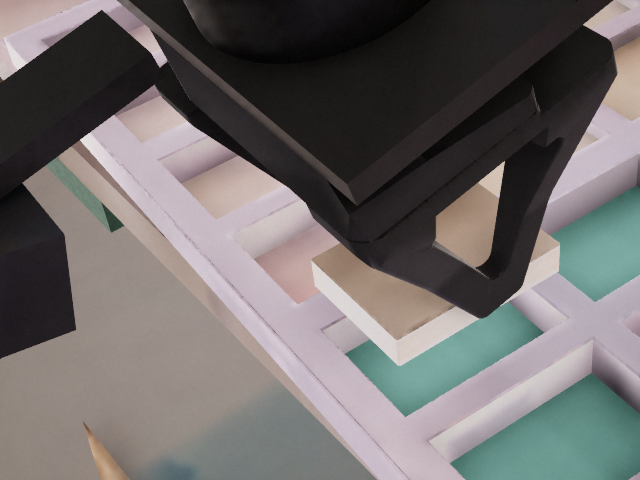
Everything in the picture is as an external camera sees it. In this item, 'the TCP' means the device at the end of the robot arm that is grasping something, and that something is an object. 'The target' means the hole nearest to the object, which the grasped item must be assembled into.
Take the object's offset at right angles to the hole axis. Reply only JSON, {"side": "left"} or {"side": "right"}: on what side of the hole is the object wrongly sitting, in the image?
{"side": "left"}
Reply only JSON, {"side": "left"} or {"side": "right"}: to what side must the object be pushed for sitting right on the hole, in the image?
{"side": "right"}
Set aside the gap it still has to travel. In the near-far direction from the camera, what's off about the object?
It's too near the camera.
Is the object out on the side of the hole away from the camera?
No
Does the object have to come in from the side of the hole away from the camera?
No
